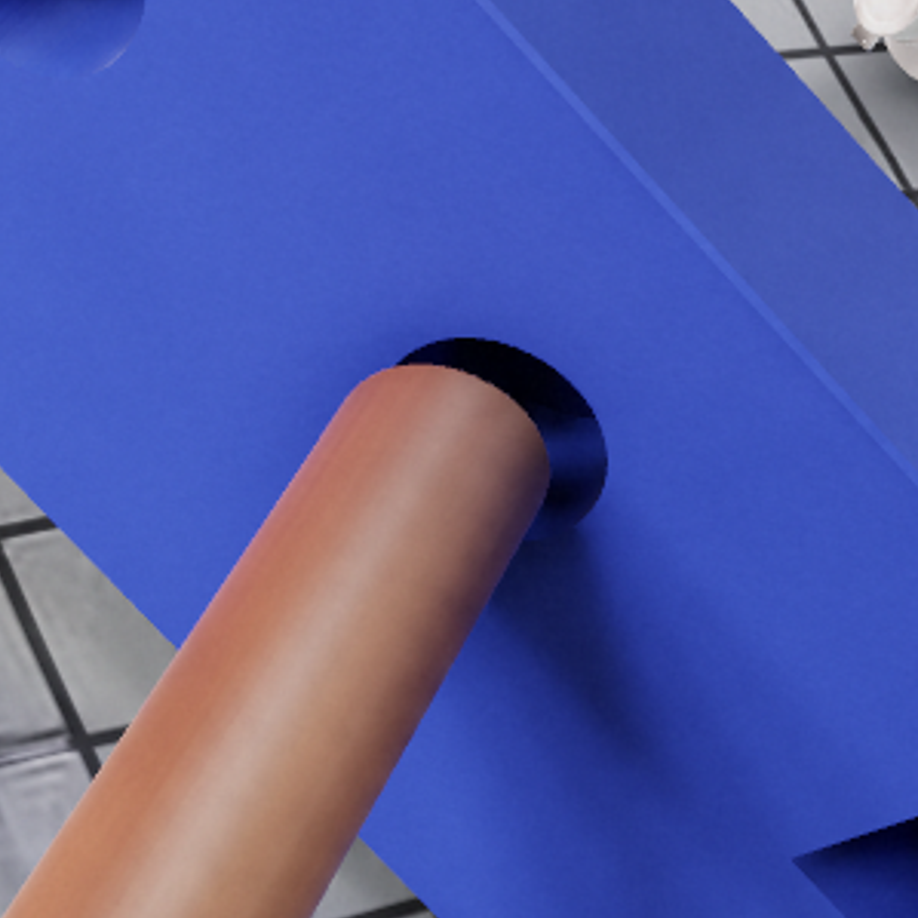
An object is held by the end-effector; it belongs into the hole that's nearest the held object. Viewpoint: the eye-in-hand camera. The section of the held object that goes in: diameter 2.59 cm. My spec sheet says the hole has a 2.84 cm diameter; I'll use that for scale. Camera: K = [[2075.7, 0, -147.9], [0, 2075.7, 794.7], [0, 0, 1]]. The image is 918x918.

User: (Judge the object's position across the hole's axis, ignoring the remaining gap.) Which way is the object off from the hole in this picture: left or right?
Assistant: left

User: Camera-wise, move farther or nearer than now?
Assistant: Nearer

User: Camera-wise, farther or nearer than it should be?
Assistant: Farther

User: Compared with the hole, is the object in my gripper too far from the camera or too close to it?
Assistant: It's too far from the camera.

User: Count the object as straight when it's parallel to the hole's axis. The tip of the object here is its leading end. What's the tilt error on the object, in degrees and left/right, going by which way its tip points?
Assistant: 4° left
